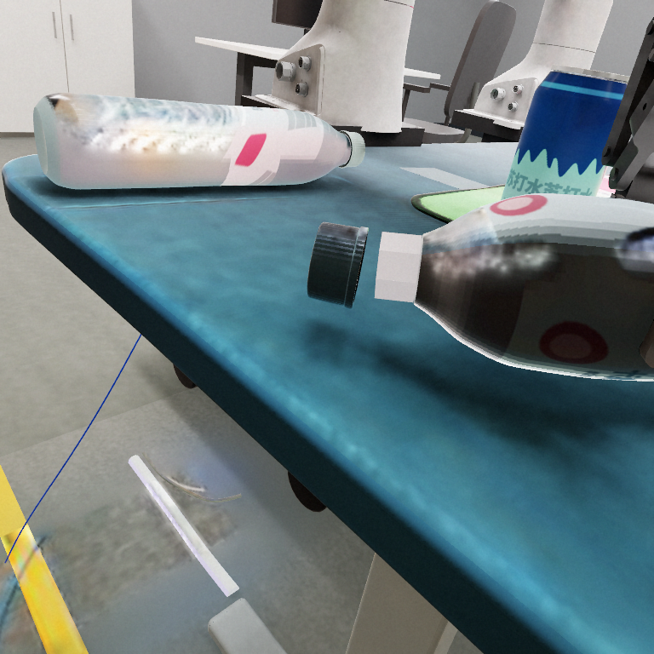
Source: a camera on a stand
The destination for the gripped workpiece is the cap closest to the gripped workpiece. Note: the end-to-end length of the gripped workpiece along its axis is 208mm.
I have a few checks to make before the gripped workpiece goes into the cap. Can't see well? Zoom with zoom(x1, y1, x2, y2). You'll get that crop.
zoom(320, 120, 640, 440)
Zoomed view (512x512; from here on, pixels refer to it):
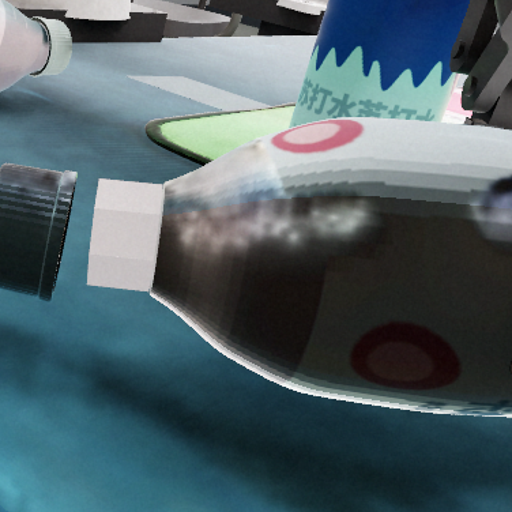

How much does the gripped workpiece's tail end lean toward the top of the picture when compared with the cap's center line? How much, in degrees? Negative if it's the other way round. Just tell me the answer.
4.7
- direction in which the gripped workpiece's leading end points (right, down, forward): [-0.98, -0.12, 0.12]
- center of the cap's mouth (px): (64, 238)

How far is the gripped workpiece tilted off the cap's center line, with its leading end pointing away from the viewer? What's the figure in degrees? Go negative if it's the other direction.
2.8

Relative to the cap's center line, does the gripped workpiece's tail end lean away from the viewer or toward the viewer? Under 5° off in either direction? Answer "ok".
ok

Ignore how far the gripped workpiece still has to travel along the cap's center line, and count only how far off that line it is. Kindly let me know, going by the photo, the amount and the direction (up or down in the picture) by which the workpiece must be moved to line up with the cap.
Down, 2.7 mm

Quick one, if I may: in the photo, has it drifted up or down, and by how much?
Up, 2.7 mm
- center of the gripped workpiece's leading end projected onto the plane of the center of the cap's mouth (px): (66, 227)
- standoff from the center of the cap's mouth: 7.0 mm
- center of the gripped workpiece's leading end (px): (93, 232)
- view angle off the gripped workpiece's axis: 87.9°
